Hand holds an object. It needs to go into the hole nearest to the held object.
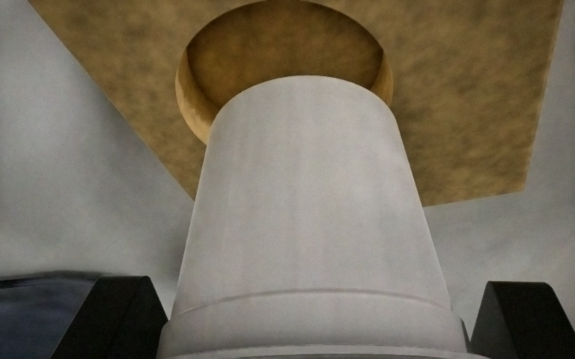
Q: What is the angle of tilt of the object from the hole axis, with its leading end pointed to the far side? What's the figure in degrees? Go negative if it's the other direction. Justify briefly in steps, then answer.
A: If it were straight, the object would be seen about 46° from end-on
It's seen about 52° from end-on
Its tail end leans 52 - 46 = 6° to the far side, so its leading end points to the near side
Answer: -6
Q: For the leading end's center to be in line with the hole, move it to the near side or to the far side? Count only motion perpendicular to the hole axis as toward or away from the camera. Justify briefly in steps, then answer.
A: Leading end at [303, 142], hole at [284, 102]
Gap along the axis ≈ 8.7 mm
Pushed straight in, it lands at [302, 113]
Its miss has a component of 10.4 px to the far side
Scale that way ≈ 3.61 px/mm
Offset = 10.4 / 3.61 = 2.9 mm
Answer: Near side
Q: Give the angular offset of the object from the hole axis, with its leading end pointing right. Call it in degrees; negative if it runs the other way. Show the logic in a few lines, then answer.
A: Leading end at [303, 142]
30 mm back along its center line: [308, 288]
If it were straight, that would be at [306, 281]
The difference has a component of 2.5 px right
At about 6.32 px/mm, that's 2.5 / 6.32 = 0.4 mm
Its tail end leans asin(0.4 / 30) = 1° that way, so its leading end points left
Answer: -1
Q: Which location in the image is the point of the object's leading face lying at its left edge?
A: [211, 144]
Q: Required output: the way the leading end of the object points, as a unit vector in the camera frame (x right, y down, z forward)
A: [-0.01, -0.83, 0.55]
